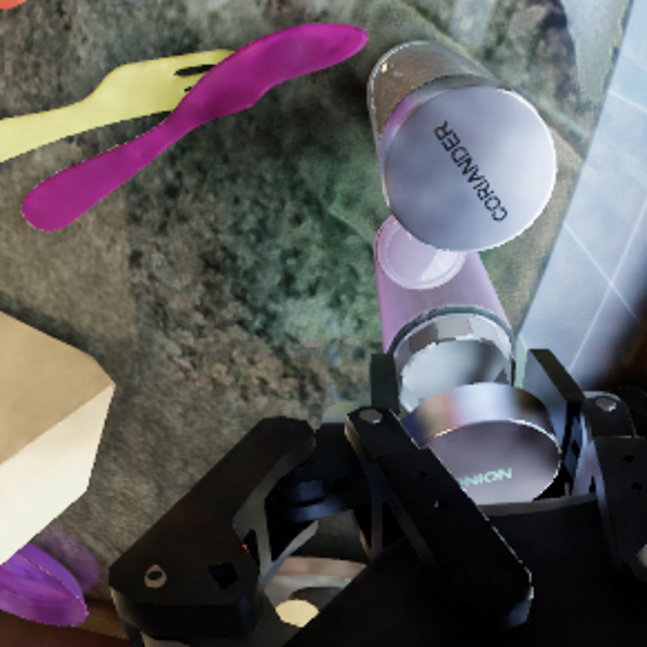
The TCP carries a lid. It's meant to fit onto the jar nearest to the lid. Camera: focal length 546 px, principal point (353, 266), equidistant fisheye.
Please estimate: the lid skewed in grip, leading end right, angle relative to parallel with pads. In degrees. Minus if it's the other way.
0.0
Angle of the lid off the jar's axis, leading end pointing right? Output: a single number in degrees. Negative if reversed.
1.2
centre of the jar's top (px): (457, 383)
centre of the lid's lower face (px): (472, 441)
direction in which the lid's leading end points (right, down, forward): [0.00, -0.51, 0.86]
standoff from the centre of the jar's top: 25.8 mm
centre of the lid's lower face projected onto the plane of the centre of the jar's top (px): (456, 378)
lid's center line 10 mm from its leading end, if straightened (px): (479, 469)
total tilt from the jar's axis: 1.3°
